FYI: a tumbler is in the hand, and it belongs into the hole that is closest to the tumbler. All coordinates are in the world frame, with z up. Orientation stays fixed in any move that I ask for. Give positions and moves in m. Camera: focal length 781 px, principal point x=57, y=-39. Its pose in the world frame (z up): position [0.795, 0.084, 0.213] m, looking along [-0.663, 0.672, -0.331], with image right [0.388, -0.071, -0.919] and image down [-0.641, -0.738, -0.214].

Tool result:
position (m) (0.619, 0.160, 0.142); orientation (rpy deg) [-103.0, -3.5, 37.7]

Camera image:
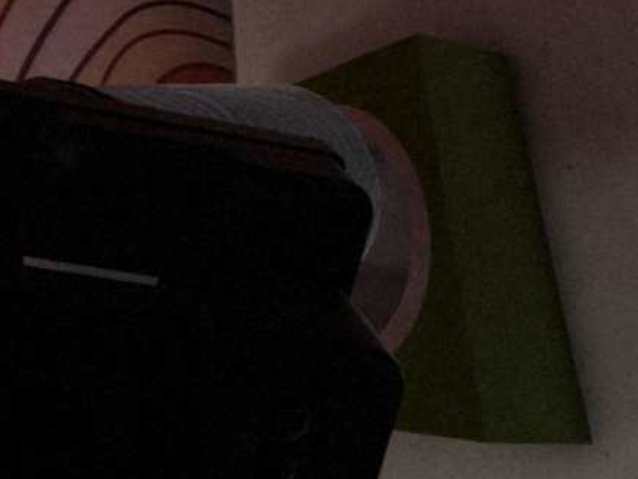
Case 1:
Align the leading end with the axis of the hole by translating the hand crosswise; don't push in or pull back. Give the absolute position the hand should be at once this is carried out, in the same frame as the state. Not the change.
(0.611, 0.148, 0.142)
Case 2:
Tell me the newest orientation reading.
[-103.0, -3.5, 37.7]
